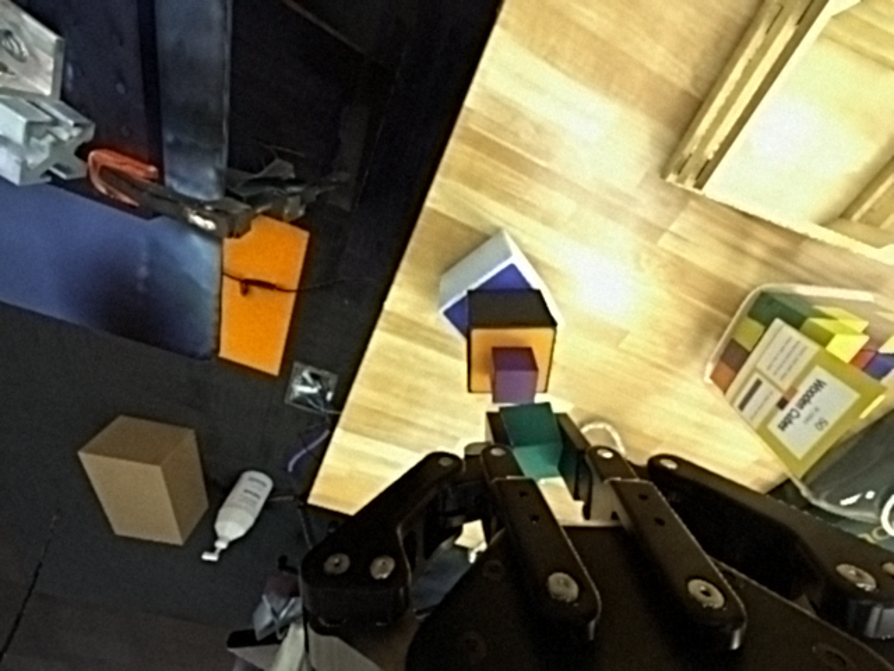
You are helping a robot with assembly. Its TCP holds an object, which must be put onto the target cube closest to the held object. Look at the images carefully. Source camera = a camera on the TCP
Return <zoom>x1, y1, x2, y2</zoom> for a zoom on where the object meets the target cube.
<zoom>460, 330, 610, 480</zoom>
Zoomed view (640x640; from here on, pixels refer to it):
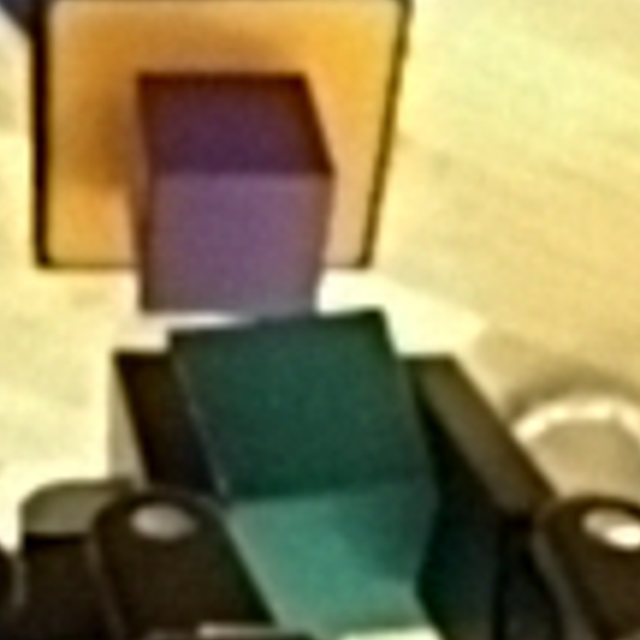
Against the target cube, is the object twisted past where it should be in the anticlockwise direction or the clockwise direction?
anticlockwise
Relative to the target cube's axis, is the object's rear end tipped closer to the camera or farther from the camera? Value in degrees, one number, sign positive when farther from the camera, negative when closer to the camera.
3
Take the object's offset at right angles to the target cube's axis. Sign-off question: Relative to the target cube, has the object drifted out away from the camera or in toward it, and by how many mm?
In toward the camera, 1.8 mm
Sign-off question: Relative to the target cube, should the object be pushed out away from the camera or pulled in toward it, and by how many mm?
Out away from the camera, 1.8 mm
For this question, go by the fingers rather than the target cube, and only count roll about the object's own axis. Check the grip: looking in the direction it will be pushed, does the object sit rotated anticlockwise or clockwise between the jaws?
It sits rotated anticlockwise between the jaws.
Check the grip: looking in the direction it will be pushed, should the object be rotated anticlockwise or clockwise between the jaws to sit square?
It should be rotated clockwise between the jaws.
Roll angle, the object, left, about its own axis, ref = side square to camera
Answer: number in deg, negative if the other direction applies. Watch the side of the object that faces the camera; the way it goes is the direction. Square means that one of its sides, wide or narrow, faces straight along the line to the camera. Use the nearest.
-4
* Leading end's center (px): (279, 386)
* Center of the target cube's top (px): (236, 250)
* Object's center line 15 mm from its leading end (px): (300, 492)
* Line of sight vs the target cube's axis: 41°
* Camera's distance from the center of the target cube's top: 20.5 cm
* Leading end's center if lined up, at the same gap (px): (266, 400)
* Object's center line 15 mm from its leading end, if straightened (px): (300, 487)
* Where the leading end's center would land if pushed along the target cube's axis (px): (248, 237)
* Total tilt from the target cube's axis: 3°
